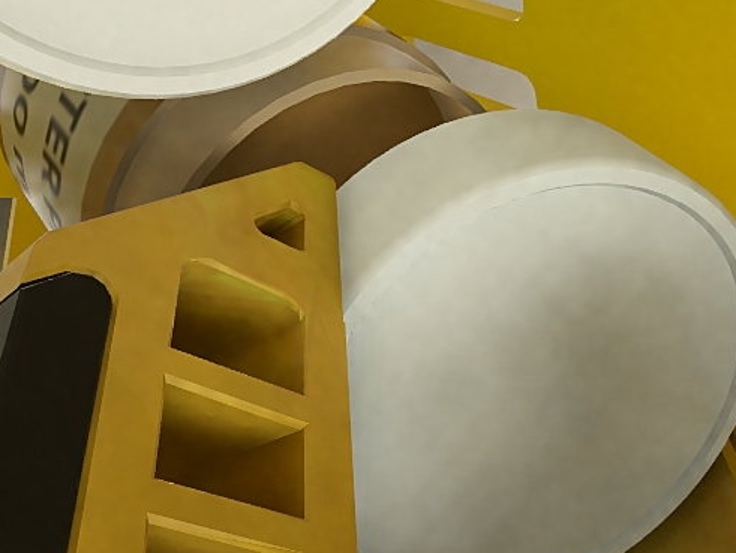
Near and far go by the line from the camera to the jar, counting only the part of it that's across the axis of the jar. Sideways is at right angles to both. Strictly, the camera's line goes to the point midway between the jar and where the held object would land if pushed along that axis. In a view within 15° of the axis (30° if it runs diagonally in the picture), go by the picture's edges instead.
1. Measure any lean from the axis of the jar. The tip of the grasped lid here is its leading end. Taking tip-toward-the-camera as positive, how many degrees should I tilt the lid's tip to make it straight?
12 degrees
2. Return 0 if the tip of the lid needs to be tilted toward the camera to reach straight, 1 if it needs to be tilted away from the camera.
0
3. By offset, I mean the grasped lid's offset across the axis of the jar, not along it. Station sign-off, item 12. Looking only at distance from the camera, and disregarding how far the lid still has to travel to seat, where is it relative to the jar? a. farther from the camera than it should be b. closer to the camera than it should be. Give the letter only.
a
